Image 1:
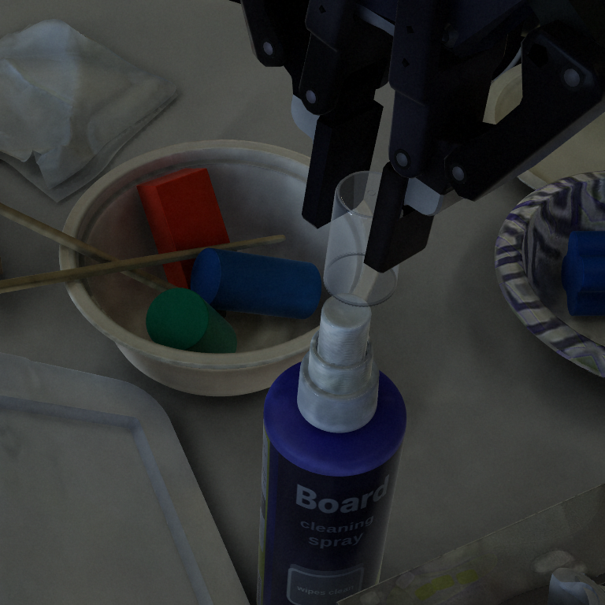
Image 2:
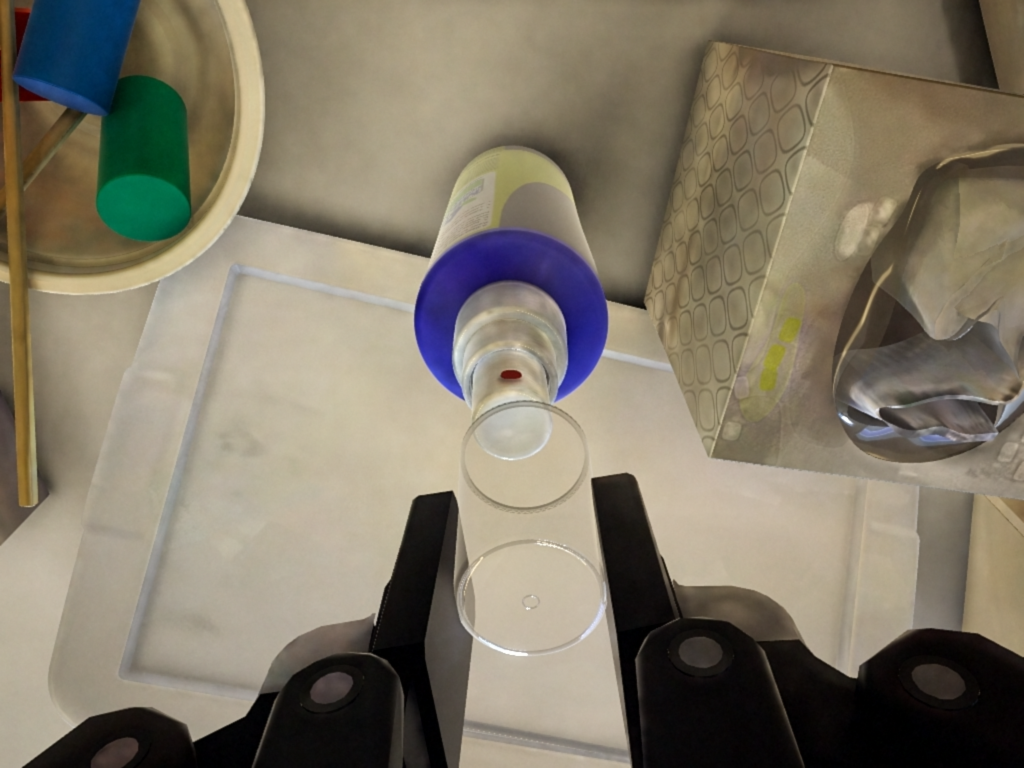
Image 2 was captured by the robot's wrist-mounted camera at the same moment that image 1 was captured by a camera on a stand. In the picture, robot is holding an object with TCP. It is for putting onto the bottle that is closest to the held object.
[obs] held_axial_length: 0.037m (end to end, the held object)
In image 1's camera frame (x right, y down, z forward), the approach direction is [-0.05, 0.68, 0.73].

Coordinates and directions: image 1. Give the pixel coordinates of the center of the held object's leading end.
(360, 279)

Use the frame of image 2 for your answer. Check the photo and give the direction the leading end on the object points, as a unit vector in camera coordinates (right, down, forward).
[-0.01, -0.44, 0.90]

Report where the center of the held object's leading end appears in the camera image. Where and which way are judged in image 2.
(524, 457)

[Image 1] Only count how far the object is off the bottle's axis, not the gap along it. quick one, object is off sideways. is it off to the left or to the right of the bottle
to the right

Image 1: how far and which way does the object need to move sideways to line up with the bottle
3.1 mm left

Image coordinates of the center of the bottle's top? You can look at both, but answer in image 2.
(511, 427)

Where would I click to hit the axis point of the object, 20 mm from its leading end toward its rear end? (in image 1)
(366, 234)

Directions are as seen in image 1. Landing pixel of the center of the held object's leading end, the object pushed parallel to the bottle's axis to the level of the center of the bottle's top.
(356, 311)

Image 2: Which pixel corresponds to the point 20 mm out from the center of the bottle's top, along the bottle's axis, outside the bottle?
(511, 483)

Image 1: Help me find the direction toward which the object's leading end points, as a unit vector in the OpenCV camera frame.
[-0.06, 0.67, 0.74]

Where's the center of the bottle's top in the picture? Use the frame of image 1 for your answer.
(346, 310)

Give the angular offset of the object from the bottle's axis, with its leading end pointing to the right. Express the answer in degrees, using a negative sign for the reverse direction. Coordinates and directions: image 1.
-1

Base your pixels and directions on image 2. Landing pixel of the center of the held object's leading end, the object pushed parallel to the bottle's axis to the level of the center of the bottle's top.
(523, 417)

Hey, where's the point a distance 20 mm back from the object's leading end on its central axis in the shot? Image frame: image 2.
(527, 525)
